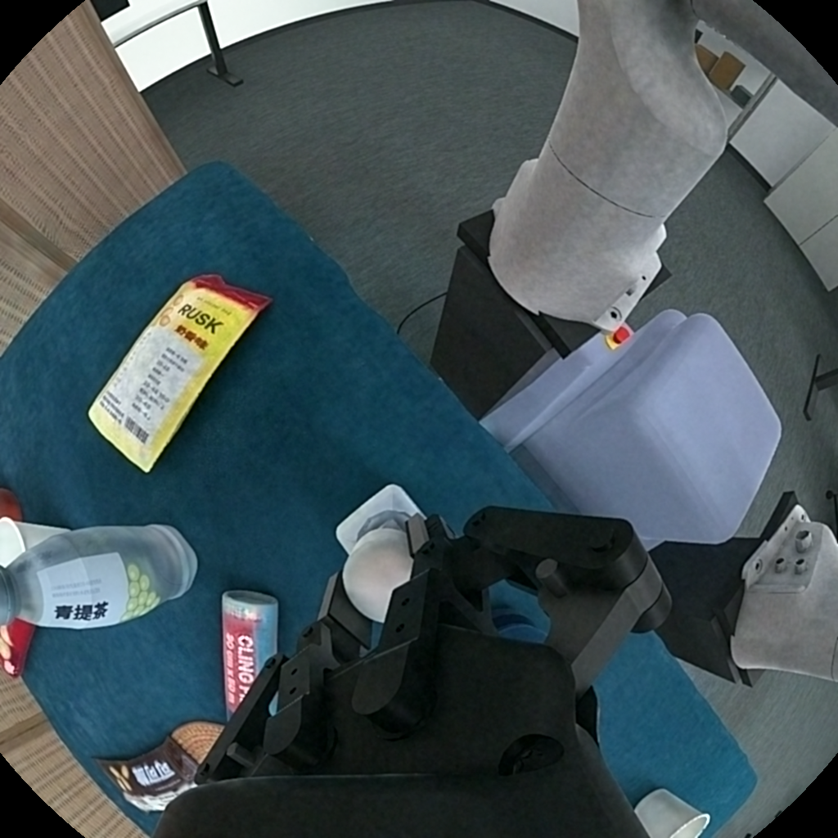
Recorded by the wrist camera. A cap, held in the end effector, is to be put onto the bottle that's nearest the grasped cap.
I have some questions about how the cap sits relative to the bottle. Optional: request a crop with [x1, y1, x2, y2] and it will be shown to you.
[280, 470, 480, 670]
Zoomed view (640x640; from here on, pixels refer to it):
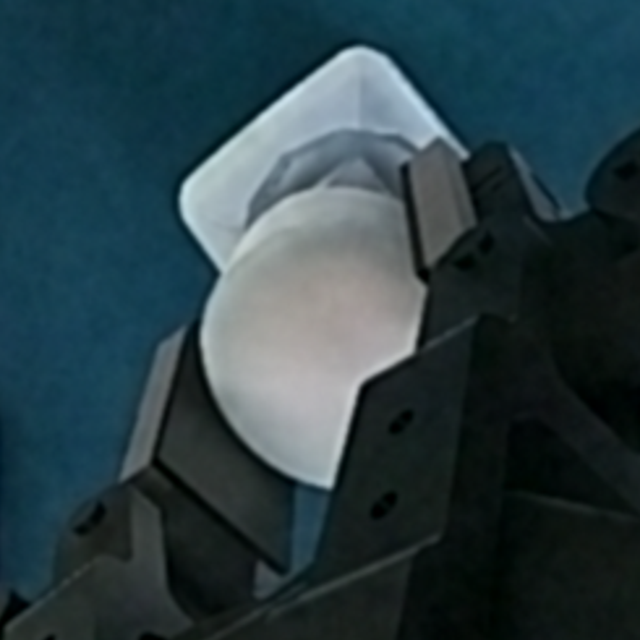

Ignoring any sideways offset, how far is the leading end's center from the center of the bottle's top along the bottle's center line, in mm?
Can't tell exactly when looking along the axis: probably 0 to 10 mm. A look from the side would help.
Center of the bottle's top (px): (358, 245)

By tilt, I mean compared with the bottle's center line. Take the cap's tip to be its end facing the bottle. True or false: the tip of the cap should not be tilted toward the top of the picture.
True

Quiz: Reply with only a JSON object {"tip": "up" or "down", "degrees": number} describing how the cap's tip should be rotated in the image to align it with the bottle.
{"tip": "down", "degrees": 11}
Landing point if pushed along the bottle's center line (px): (352, 309)

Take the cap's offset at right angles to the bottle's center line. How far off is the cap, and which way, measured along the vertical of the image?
9.1 mm toward the bottom
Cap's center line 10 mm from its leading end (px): (343, 345)
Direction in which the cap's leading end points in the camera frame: [0.03, 0.03, 1.00]

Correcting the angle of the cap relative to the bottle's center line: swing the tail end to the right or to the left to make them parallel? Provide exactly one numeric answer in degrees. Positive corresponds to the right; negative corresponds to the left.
5

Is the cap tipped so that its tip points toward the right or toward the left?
Its tip points toward the right.
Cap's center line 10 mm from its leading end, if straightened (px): (350, 331)

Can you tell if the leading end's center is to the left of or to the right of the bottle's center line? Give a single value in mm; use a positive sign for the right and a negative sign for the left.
-0.9

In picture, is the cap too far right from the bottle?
No
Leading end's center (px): (351, 317)
